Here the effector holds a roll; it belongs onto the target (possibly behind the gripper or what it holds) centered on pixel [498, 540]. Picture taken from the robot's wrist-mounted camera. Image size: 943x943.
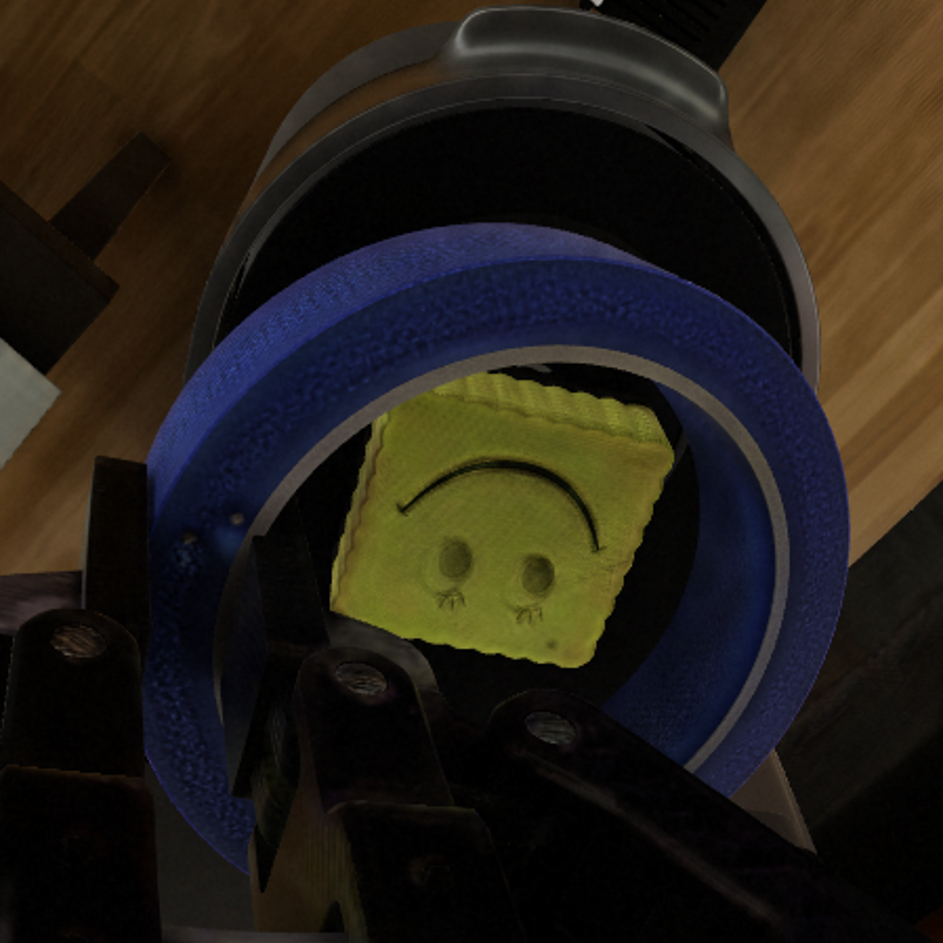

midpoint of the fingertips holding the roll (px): [182, 541]
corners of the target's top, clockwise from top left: [392, 379], [683, 444], [587, 674], [323, 625]
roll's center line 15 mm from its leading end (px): [501, 610]
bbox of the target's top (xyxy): [323, 379, 683, 674]
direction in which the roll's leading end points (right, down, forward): [-0.17, -0.26, 0.95]
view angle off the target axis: 32°
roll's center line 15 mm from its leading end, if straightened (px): [478, 621]
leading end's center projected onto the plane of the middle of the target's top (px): [460, 485]
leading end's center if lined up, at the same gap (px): [513, 621]

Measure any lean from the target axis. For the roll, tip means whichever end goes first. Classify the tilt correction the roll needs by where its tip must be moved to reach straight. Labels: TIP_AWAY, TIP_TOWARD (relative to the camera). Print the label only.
TIP_TOWARD

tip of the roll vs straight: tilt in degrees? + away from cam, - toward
+4°

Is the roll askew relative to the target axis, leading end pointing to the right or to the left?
left

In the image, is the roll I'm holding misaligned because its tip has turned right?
No

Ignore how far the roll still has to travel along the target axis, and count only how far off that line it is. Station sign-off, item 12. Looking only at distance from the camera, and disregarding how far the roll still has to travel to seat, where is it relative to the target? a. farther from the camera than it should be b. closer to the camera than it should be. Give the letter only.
b
